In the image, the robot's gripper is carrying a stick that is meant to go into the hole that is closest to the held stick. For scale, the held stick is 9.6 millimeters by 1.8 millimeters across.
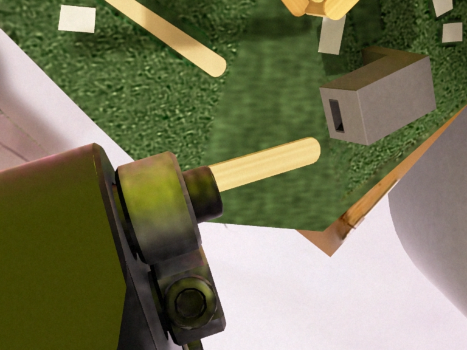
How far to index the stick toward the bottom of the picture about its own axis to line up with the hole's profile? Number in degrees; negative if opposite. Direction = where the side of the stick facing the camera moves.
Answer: 1
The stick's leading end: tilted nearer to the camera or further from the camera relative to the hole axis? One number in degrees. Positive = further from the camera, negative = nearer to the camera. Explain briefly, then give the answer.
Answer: If it were straight, the stick would be seen about 57° from end-on
It's seen about 61° from end-on
Its tail end leans 61 - 57 = 4° further from the camera, so its leading end points nearer to the camera
Final answer: -4
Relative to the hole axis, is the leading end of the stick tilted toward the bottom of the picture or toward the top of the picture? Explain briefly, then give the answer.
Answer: Leading end at (319, 147)
30 mm back along its center line: (244, 169)
If it were straight, that would be at (252, 182)
The difference has a component of 14.6 px toward the top of the picture
At about 2.94 px/mm, that's 14.6 / 2.94 = 5.0 mm
Its tail end leans asin(5.0 / 30) = 10° that way, so its leading end points toward the bottom of the picture
Final answer: Down
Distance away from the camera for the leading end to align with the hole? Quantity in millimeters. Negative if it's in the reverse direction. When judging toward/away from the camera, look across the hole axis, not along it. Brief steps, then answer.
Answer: Leading end at (319, 147), hole at (336, 116)
Gap along the axis ≈ 25.1 mm
Pushed straight in, it lands at (369, 121)
Its miss has a component of 26.6 px nearer to the camera
Scale that way ≈ 1.58 px/mm
Offset = 26.6 / 1.58 = 16.8 mm
Final answer: 16.8
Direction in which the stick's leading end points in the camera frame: [0.90, -0.27, 0.33]
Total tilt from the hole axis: 10 degrees
